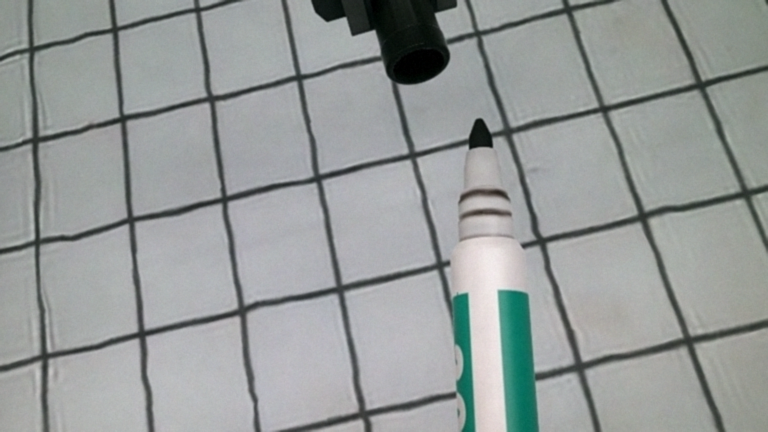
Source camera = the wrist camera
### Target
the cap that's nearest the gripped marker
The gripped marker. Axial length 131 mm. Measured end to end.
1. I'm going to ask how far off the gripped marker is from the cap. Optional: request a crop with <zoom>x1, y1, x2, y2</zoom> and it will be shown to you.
<zoom>280, 0, 630, 350</zoom>
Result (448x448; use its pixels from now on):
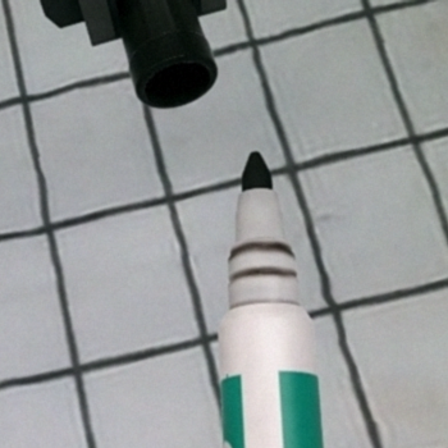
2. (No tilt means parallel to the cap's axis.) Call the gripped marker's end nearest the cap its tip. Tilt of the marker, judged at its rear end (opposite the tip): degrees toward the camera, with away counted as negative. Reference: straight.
-6.3°
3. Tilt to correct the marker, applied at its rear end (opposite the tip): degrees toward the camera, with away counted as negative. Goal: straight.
6.3°
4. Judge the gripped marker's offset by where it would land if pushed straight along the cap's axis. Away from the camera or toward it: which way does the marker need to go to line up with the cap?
away
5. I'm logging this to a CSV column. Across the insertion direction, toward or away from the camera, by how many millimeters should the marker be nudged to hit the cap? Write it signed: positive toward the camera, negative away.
-3.4
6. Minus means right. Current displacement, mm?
-9.4 mm
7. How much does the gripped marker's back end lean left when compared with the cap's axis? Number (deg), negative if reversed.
14.1
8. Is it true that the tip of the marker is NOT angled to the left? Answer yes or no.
yes
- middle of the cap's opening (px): (177, 84)
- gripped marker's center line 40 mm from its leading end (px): (268, 375)
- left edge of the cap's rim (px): (145, 95)
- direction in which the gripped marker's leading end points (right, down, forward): [-0.03, -0.96, 0.28]
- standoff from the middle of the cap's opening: 21.3 mm
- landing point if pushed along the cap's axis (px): (222, 57)
